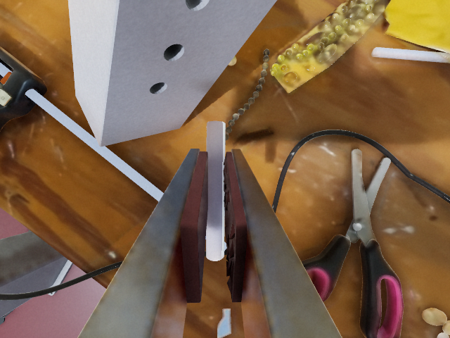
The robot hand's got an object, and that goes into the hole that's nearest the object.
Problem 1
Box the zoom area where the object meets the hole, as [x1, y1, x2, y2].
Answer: [90, 0, 340, 250]
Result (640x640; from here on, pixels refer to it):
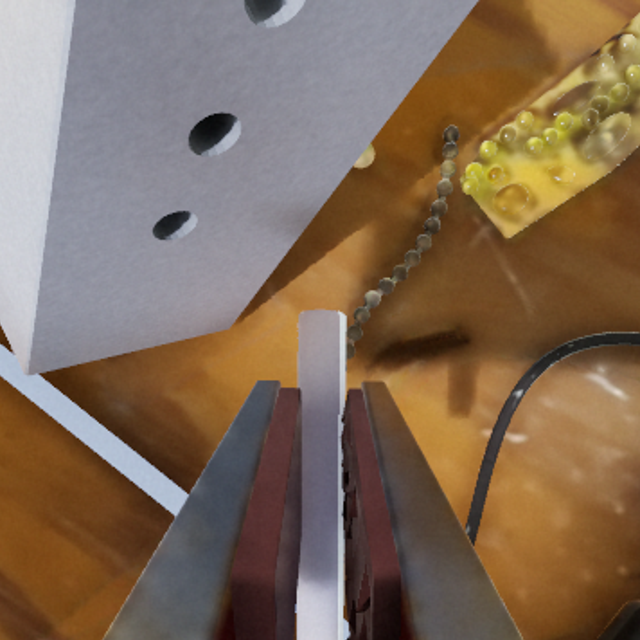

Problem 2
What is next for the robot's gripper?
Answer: Swing the object's rear end 28° right and 5° towards the camera, pivoting on its leading end. Move the object 2.3 mm left and 4.0 mm away from the camera. Then push it straight in.
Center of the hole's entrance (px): [215, 135]
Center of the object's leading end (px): [321, 313]
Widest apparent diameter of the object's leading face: 48 px
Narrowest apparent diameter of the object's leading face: 8 px
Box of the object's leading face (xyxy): [297, 309, 345, 317]
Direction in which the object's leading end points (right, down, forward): [0.01, -1.00, -0.06]
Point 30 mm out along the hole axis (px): [297, 298]
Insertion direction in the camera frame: [-0.45, -0.89, 0.05]
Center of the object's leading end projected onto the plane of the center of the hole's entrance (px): [219, 112]
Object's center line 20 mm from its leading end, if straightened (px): [382, 431]
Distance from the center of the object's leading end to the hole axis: 4.6 mm
